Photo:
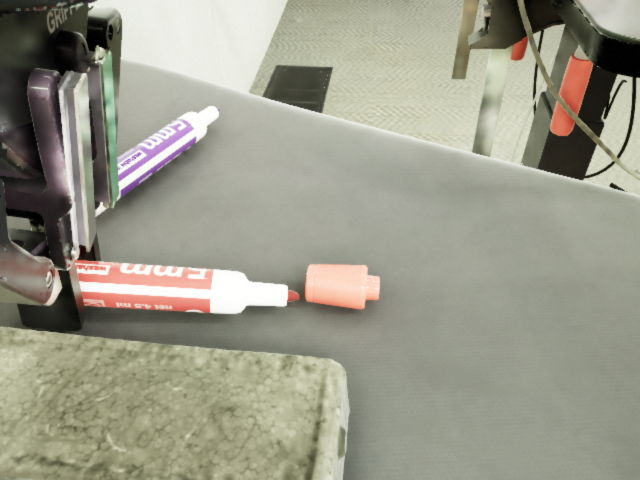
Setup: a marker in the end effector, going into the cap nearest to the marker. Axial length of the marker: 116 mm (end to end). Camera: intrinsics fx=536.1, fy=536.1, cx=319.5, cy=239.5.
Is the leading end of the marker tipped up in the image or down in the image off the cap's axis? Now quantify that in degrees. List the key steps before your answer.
Leading end at (299, 296)
50 mm back along its center line: (174, 288)
If it were straight, that would be at (181, 287)
The difference has a component of 2.0 px down in the image
At about 2.46 px/mm, that's 2.0 / 2.46 = 0.8 mm
Its tail end leans asin(0.8 / 50) = 1° that way, so its leading end points up in the image
=> up, 1°

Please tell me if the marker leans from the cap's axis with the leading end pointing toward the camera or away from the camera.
away

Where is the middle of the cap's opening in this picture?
(307, 282)

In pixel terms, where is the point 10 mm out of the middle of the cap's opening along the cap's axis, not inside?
(284, 280)

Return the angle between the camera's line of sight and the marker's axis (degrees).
85°

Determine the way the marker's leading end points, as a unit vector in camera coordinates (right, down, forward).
[0.99, 0.07, 0.12]

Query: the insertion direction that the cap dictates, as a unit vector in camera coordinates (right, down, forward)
[0.99, 0.07, -0.09]

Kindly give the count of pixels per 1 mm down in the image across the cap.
2.4

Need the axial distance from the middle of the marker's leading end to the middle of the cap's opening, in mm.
2.7 mm

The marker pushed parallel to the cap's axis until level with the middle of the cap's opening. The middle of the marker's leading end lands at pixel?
(305, 297)
